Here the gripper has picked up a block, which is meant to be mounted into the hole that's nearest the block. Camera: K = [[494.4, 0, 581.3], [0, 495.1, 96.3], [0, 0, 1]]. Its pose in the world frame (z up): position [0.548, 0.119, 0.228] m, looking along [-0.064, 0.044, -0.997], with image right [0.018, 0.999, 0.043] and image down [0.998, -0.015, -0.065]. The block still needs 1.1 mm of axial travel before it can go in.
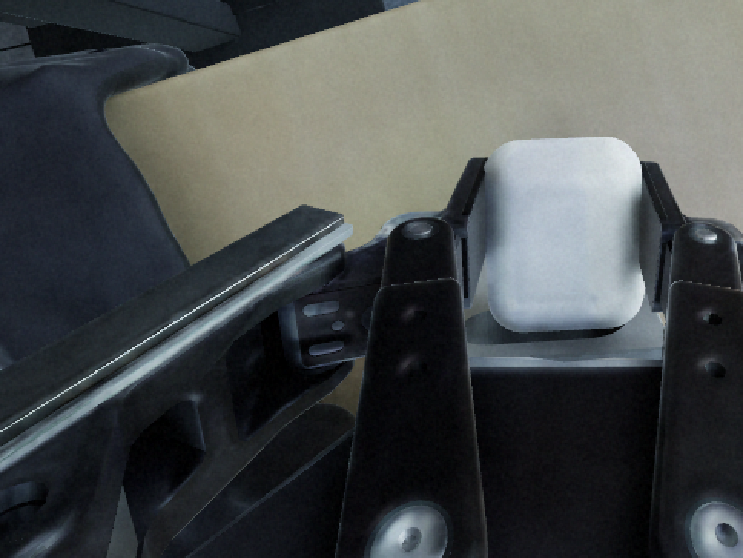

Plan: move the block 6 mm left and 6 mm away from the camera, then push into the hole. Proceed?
No. Swing the block's back end 9.1 deg away from the camera, pivoting on its leading end. Then make that move, and push it straight in.
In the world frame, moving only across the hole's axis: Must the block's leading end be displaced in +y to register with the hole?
no
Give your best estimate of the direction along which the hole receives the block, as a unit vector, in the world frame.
[1.00, 0.04, 0.00]
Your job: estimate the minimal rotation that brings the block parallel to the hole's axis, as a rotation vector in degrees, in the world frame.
[0, -9, 1]
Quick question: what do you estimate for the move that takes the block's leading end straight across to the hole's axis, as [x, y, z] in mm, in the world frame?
[0.2, -6.6, -5.4]
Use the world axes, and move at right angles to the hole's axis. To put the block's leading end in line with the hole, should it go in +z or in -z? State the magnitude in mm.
-z, 5 mm
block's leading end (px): (566, 323)
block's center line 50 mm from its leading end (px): (560, 143)
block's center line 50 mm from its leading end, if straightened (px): (557, 140)
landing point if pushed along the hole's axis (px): (567, 327)
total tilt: 9.1 deg
